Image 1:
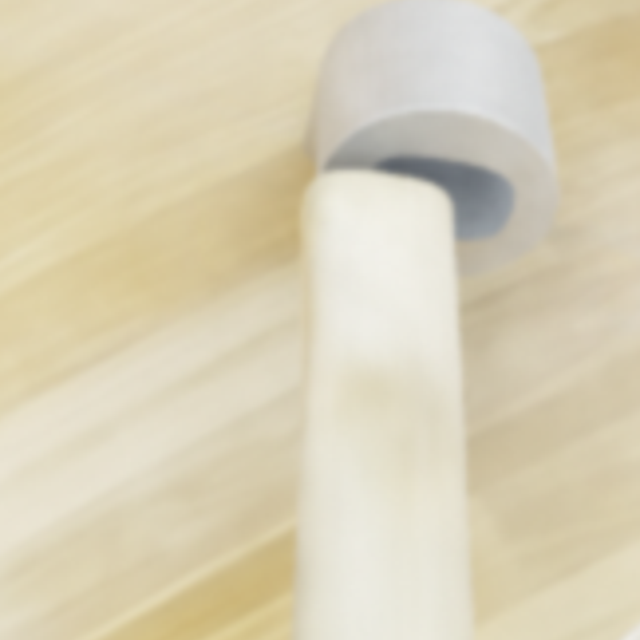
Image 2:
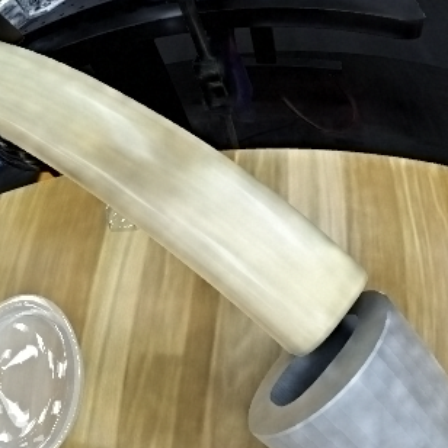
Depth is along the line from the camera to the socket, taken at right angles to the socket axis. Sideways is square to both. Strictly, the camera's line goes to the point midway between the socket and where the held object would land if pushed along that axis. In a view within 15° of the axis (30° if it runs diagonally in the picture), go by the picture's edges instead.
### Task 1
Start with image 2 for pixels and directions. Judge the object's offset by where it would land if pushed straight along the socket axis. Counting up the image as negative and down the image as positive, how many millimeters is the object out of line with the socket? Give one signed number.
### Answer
-10.4 mm
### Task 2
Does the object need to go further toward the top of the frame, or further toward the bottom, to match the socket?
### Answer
Further toward the bottom
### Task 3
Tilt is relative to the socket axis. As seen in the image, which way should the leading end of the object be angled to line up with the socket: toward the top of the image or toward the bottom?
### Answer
bottom
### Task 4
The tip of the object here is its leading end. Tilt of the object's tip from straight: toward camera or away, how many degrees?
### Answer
Toward, 3°
